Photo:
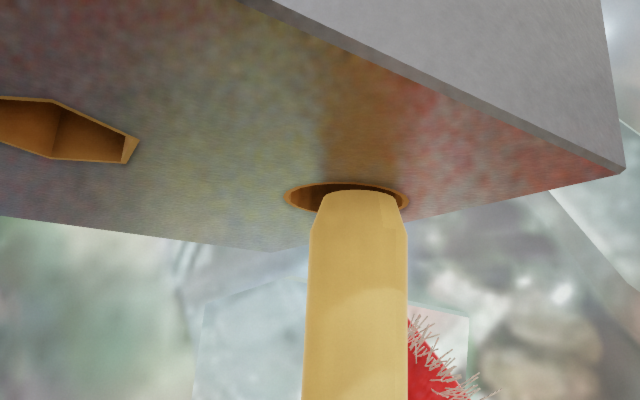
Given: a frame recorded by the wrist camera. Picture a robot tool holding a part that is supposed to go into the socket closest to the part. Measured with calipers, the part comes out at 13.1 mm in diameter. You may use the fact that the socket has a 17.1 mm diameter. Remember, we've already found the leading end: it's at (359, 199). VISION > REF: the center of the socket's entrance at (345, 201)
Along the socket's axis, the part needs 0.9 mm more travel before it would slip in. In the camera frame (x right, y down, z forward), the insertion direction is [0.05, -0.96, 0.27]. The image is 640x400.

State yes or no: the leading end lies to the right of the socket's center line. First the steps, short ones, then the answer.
Leading end at (359, 199), socket at (345, 201)
Gap along the axis ≈ 0.9 mm
Pushed straight in, it lands at (359, 193)
Its miss has a component of 13.4 px to the right
Scale that way ≈ 6.9 px/mm
Offset = 13.4 / 6.9 = 1.9 mm
Answer: Yes
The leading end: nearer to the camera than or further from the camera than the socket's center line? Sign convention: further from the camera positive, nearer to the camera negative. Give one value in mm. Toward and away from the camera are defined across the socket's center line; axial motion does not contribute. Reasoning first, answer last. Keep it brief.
Leading end at (359, 199), socket at (345, 201)
Gap along the axis ≈ 0.9 mm
Pushed straight in, it lands at (359, 193)
Its miss has a component of 8.4 px nearer to the camera
Scale that way ≈ 1.92 px/mm
Offset = 8.4 / 1.92 = 4.4 mm
Answer: -4.4
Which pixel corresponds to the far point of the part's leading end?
(358, 209)
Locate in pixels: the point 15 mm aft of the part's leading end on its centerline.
(356, 311)
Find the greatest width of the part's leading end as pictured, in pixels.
79
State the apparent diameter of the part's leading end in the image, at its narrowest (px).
21
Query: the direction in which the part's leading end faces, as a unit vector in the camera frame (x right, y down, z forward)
[0.05, -0.96, 0.26]
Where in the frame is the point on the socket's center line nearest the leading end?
(345, 207)
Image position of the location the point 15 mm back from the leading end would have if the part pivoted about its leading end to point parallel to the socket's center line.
(356, 311)
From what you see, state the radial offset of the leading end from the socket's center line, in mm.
4.8
